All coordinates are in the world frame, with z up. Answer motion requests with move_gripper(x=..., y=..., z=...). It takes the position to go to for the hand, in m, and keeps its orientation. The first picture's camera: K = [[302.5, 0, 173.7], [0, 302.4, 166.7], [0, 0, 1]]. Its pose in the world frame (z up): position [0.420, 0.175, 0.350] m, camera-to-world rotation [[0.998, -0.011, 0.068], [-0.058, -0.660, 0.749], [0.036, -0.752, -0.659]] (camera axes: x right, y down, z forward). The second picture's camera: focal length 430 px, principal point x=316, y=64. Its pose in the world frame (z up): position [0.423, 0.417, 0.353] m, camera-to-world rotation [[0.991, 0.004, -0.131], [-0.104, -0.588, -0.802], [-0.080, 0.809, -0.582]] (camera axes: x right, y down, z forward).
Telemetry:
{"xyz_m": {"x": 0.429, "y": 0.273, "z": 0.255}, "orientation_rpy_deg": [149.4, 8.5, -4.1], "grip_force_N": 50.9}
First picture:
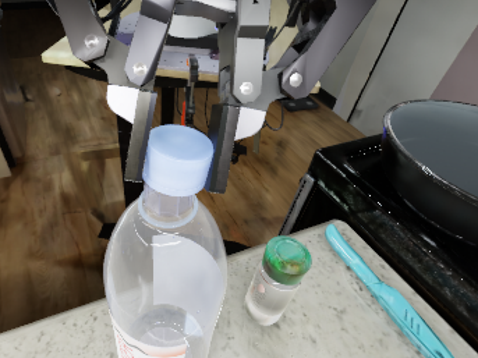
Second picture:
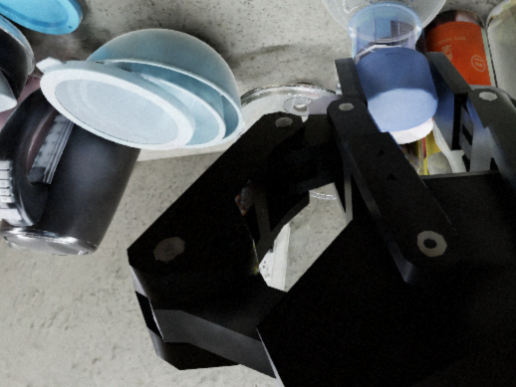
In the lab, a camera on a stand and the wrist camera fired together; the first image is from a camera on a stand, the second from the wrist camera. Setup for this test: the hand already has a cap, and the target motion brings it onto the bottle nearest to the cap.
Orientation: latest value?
[149.4, 8.5, -4.1]
